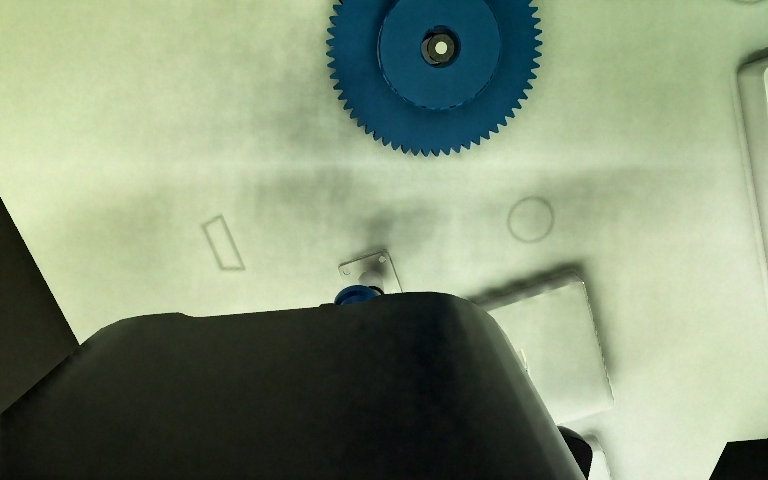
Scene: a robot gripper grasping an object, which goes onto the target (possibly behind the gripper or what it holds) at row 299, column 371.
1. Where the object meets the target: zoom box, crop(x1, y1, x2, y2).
crop(300, 270, 400, 370)
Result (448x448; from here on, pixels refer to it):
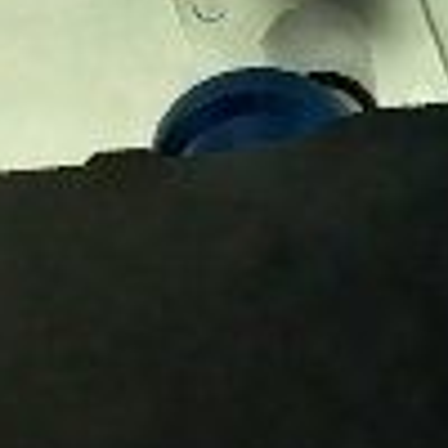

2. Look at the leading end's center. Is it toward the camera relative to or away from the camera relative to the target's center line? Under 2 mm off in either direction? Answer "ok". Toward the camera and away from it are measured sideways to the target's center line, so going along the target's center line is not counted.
ok

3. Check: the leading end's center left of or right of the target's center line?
left

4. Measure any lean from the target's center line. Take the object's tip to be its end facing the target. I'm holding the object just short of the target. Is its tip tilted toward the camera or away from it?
Toward the camera.

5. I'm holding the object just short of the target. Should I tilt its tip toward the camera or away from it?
Away from the camera.
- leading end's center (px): (258,161)
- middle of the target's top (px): (322,131)
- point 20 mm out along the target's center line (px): (331,250)
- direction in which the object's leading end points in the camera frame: [-0.03, -0.38, 0.92]
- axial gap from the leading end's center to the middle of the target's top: 5 mm
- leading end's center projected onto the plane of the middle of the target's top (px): (258,134)
